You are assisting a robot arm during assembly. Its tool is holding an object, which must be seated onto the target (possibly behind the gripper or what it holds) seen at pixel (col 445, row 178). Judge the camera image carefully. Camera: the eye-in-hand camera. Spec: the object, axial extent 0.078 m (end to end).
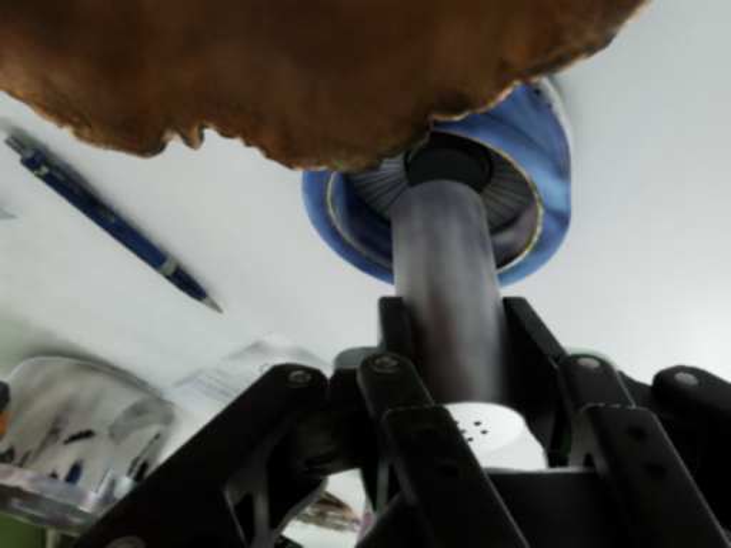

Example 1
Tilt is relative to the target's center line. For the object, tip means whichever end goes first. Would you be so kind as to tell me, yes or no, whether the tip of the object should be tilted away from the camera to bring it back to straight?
No
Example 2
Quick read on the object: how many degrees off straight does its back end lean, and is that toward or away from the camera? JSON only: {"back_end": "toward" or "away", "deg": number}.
{"back_end": "toward", "deg": 3}
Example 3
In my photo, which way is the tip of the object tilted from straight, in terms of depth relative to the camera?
Away from the camera
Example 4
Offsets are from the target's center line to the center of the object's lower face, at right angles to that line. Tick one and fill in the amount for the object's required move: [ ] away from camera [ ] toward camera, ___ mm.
Away from camera, 1.5 mm
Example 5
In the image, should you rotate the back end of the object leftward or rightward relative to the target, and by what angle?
Leftward, 12°
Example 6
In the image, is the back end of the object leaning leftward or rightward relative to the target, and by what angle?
Rightward, 12°
